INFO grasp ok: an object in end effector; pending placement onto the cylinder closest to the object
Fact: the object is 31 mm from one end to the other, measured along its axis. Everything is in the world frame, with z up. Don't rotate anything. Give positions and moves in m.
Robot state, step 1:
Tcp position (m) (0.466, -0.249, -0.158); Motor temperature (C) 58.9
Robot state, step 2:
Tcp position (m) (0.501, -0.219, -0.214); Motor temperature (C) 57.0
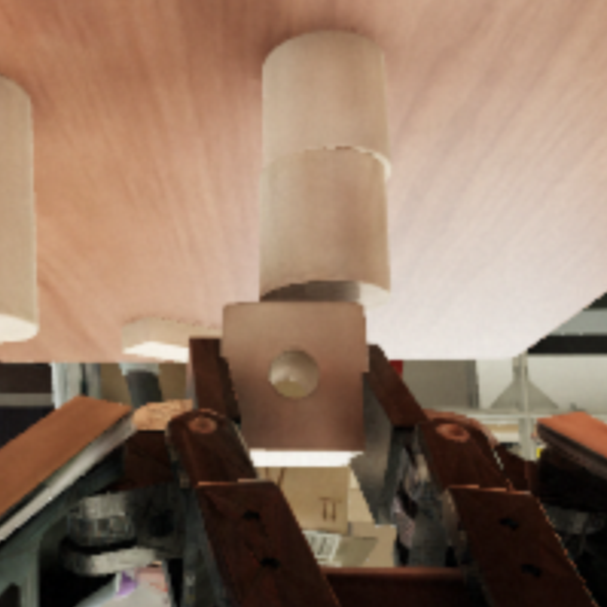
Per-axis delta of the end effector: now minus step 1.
(0.035, 0.030, -0.056)
